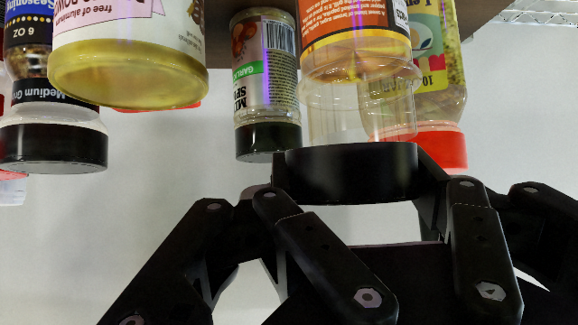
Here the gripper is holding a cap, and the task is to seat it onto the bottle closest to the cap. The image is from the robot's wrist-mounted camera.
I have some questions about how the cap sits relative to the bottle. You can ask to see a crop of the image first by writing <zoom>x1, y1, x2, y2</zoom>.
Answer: <zoom>180, 30, 470, 320</zoom>
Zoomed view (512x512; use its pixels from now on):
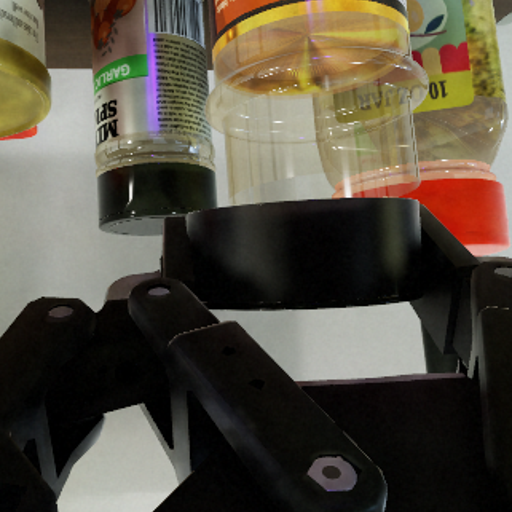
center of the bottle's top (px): (314, 115)
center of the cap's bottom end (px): (298, 209)
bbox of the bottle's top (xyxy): [210, 72, 422, 146]
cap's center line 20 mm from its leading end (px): (303, 291)
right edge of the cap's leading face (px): (417, 201)
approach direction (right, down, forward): [-0.06, -0.99, 0.16]
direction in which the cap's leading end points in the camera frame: [-0.05, -1.00, 0.04]
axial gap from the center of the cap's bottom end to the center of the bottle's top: 24.0 mm
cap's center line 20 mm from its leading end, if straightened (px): (306, 290)
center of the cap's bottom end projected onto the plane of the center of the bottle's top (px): (290, 115)

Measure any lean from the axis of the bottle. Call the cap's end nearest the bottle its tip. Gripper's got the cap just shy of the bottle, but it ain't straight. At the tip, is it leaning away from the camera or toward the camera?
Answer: Toward

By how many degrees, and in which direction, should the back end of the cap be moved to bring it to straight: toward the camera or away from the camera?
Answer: 7°, toward the camera

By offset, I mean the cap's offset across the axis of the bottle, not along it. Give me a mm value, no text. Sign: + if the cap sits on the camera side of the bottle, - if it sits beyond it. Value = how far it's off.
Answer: 2.3

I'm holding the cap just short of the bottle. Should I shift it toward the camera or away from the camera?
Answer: I should shift it away from the camera.

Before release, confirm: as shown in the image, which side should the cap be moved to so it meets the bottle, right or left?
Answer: Right

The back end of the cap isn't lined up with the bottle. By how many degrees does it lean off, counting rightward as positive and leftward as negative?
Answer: -2°

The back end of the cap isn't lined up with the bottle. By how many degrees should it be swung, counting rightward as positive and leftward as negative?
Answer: +2°
